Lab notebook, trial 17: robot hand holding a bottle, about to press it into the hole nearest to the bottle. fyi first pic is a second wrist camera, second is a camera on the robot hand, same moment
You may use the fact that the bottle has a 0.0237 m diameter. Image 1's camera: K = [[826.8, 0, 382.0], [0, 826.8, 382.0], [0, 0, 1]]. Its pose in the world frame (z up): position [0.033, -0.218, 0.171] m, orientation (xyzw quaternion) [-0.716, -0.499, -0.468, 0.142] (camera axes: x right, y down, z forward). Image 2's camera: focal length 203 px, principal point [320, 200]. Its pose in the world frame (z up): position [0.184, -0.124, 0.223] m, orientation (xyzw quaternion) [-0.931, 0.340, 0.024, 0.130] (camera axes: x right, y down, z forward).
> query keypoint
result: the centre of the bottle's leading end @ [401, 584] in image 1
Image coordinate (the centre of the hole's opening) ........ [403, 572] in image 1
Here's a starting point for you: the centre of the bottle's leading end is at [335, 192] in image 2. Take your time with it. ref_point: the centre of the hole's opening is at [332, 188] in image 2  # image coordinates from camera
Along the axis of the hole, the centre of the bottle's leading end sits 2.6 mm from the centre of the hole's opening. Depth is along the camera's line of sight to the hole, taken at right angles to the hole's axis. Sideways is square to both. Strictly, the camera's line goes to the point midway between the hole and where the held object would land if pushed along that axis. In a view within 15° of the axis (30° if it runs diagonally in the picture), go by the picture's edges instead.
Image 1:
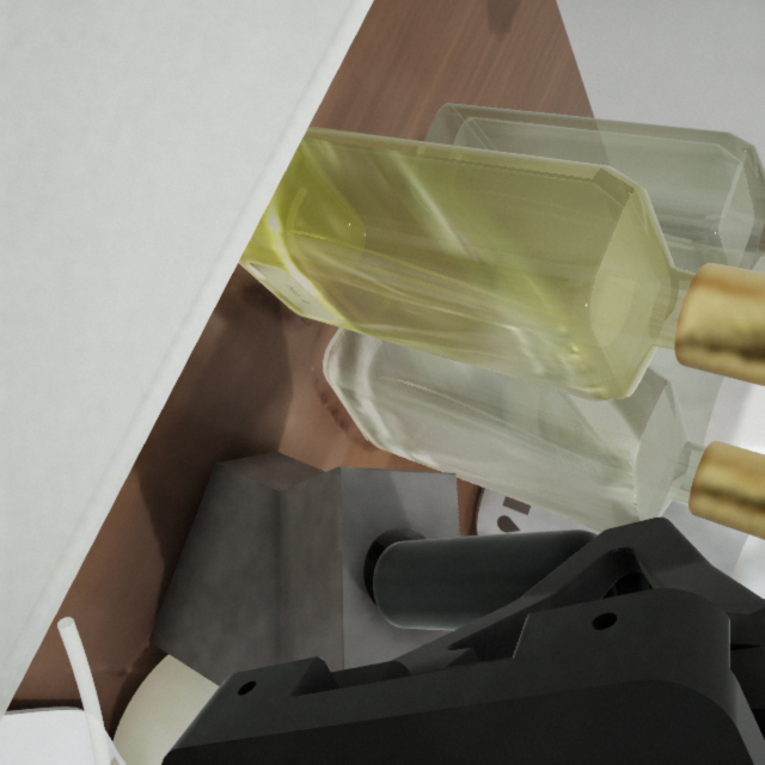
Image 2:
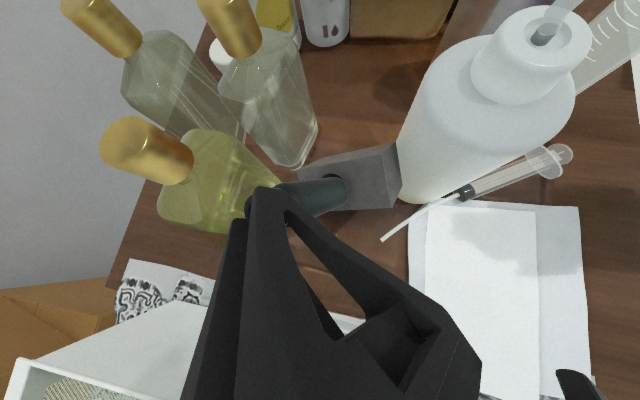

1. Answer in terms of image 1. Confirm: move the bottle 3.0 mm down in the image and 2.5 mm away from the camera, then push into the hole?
No. That move goes the wrong way. Tilt the bottle's back end 4 degrees up in the image and 14 degrees toward the camera, pivoting on its leading end. Move the bottle 3.0 mm up in the image and 2.5 mm away from the camera. Then slide it straight in.
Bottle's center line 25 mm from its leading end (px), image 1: [466, 583]
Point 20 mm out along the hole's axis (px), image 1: [439, 568]
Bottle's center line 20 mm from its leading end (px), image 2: [322, 195]
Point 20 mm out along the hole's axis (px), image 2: [320, 198]
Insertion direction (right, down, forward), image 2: [0.47, -0.38, 0.79]
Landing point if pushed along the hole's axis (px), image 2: [336, 191]
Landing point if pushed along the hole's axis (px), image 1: [397, 584]
